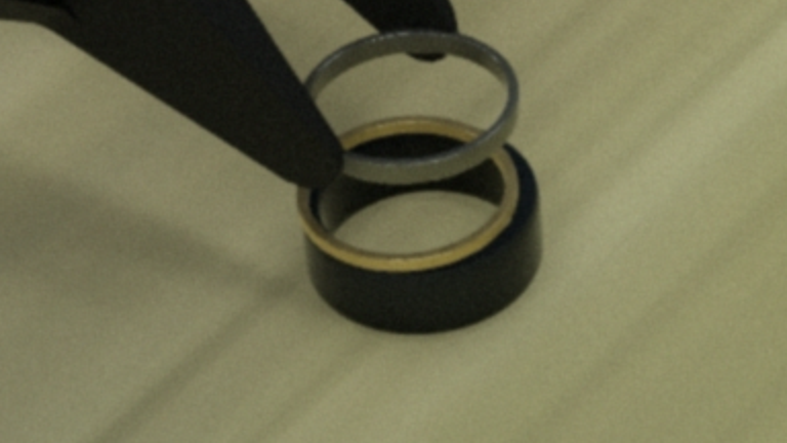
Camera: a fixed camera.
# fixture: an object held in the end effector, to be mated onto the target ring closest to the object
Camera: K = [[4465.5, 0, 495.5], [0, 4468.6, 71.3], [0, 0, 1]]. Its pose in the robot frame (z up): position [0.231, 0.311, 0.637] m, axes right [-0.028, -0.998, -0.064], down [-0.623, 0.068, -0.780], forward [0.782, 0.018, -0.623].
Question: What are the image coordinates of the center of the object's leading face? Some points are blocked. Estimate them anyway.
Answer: (410, 114)
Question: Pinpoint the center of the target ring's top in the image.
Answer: (406, 185)
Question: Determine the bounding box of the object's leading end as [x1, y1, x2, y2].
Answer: [300, 47, 520, 184]
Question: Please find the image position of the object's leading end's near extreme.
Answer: (417, 184)
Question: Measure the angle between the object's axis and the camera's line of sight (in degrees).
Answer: 51.8°
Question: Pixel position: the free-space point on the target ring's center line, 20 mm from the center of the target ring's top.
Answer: (390, 21)
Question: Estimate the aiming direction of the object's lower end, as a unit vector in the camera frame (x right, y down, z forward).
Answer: [0.07, 0.79, 0.61]
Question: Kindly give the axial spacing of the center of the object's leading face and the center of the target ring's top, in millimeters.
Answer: 8.8 mm
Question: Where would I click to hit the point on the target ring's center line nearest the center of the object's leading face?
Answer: (399, 114)
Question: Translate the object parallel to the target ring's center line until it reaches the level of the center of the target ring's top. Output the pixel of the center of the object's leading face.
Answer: (417, 185)
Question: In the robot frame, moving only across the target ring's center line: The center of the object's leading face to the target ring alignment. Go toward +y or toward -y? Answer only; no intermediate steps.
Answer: +y
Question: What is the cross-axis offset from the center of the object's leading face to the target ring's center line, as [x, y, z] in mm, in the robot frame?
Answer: [0.2, 1.0, 0.0]
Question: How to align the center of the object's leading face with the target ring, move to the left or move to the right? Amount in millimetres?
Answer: left, 1.0 mm
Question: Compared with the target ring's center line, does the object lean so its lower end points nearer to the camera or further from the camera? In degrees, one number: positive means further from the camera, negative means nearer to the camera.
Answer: -0.8
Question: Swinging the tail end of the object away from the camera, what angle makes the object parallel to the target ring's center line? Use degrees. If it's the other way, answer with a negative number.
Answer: -0.8
